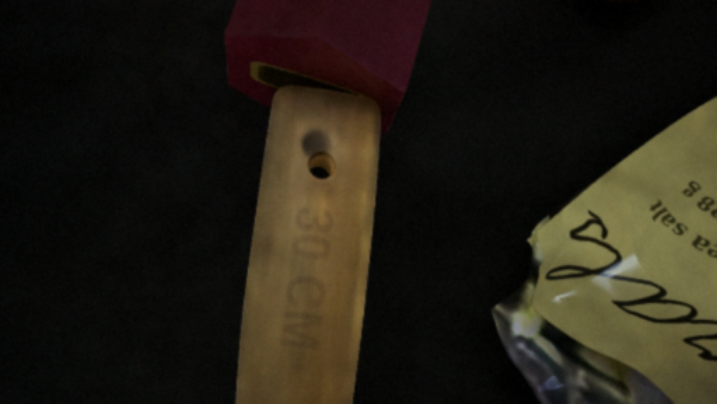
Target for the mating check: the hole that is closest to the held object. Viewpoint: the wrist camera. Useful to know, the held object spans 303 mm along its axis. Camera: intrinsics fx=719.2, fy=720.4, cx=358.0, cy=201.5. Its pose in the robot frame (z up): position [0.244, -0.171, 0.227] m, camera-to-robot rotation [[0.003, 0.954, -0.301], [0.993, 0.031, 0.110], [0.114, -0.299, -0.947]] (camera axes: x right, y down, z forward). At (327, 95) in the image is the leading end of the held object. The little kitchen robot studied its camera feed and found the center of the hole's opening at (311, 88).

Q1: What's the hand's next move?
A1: Swing the held object's tail end 9.7° left, pivoting on its leading end. Shift the held object 4.3 mm left and 2.0 mm away from the camera. Then guide it straight in.
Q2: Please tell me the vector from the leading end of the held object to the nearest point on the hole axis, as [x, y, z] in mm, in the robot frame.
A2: [-1.2, -4.2, -1.7]
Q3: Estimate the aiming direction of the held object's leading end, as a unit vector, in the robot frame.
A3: [-0.99, 0.10, -0.01]
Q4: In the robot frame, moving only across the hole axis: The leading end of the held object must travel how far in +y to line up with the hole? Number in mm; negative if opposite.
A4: -4.2
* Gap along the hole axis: 1.3 mm
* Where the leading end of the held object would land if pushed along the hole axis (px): (329, 90)
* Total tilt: 9.8°
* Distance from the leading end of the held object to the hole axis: 4.7 mm
